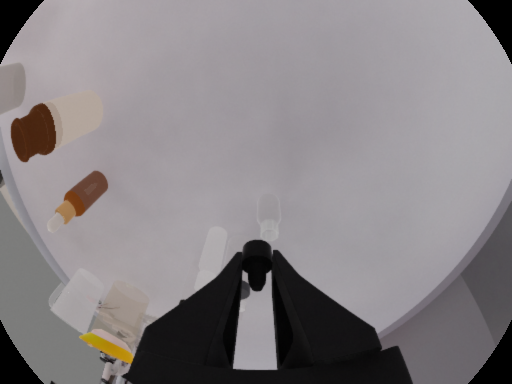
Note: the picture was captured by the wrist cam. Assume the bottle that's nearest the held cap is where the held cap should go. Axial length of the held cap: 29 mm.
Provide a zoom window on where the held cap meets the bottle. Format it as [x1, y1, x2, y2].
[200, 190, 320, 310]
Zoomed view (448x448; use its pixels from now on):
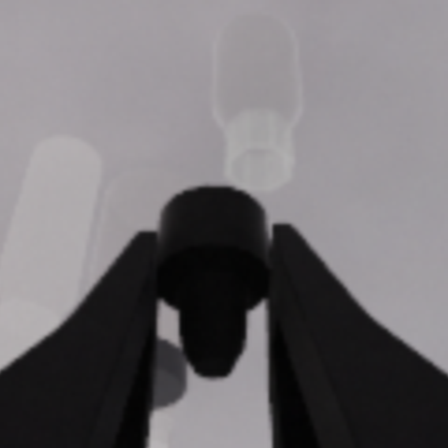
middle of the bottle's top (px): (258, 168)

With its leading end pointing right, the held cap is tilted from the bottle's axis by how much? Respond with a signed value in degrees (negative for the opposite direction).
-1
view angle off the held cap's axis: 45°
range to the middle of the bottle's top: 14.5 cm
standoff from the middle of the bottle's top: 21.6 mm

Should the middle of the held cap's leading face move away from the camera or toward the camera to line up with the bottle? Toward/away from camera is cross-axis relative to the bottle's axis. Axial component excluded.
away
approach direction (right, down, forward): [0.03, -0.52, 0.85]
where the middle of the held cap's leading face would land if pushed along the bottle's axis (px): (216, 139)
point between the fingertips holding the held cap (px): (213, 259)
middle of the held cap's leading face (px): (213, 224)
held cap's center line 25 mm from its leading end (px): (210, 345)
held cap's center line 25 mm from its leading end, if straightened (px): (208, 350)
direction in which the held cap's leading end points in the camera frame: [0.02, -0.48, 0.88]
